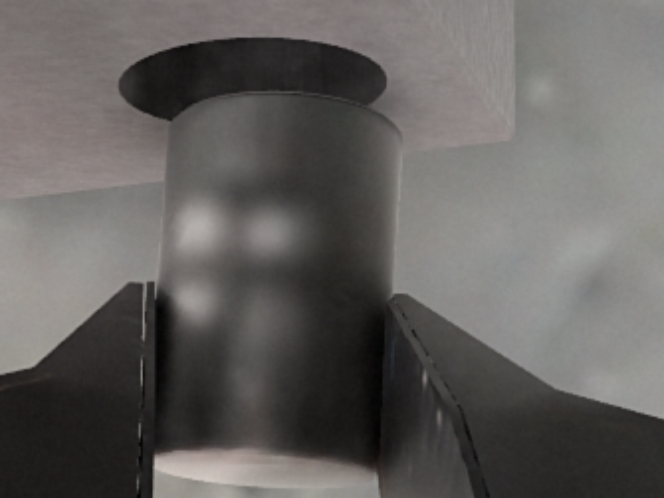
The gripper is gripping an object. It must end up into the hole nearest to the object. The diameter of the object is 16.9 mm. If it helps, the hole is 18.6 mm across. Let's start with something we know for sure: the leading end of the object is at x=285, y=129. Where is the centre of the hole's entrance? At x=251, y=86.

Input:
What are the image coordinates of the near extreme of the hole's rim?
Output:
x=250, y=37

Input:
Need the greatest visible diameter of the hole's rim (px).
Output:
269

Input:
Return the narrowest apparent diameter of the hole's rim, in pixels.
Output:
92

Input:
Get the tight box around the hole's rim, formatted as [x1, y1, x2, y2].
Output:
[118, 37, 386, 129]

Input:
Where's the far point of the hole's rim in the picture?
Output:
x=252, y=129

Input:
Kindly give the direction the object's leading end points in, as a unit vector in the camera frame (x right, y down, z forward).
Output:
[0.08, -0.99, 0.08]

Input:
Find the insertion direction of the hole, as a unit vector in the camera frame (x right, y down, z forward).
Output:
[0.01, -1.00, 0.08]

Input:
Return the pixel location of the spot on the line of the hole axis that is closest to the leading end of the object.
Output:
x=251, y=104

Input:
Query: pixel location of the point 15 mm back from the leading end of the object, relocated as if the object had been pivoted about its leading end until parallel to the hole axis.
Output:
x=284, y=333

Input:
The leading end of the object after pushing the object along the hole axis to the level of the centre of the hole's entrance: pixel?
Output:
x=285, y=112

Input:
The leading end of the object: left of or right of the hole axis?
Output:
right

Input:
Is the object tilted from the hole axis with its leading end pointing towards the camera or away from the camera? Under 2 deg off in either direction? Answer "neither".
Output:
neither

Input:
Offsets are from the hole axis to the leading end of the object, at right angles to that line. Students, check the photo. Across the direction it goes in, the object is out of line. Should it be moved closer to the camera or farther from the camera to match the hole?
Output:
Closer

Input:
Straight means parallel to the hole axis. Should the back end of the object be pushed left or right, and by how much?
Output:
Right, 4°

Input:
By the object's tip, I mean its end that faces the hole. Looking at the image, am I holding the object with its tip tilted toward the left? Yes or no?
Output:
No
